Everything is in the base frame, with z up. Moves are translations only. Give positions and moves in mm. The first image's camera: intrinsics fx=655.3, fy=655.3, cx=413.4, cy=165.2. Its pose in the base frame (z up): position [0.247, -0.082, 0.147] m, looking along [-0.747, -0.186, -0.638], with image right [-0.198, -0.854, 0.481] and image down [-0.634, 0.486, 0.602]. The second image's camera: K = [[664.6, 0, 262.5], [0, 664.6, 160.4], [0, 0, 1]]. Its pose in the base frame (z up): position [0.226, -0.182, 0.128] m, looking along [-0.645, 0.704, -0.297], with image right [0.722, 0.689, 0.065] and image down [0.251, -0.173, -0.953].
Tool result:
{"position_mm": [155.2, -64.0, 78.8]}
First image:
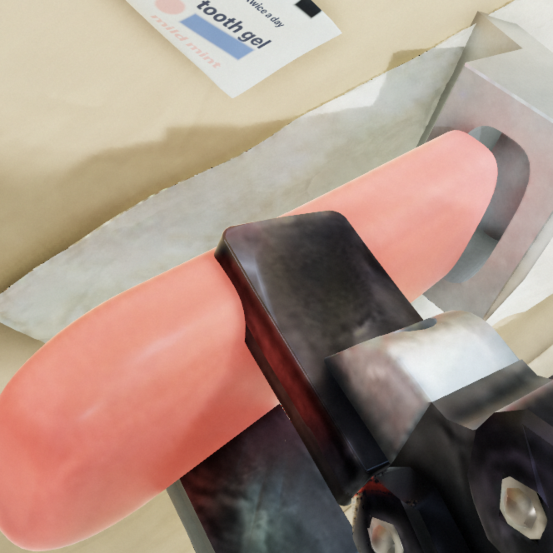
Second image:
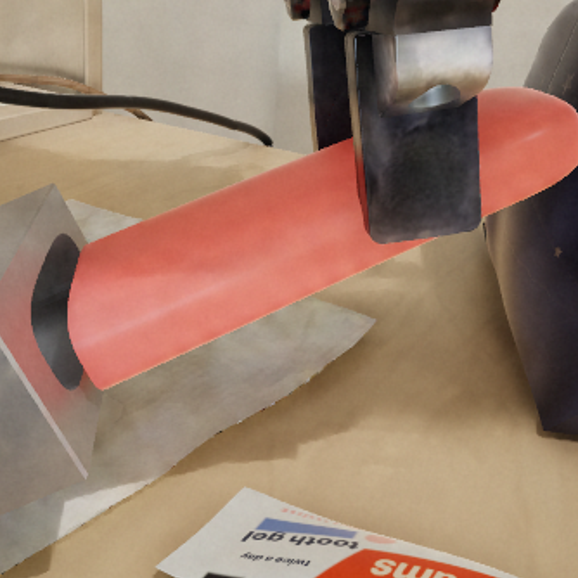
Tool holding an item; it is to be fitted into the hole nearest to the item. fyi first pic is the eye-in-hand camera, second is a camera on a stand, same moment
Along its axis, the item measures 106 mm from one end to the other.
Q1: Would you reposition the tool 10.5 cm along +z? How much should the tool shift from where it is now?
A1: [0.0, 0.0, 105.0]

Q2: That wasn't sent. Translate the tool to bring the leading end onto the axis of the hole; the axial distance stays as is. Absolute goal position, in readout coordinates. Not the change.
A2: [156.1, -67.7, 83.4]
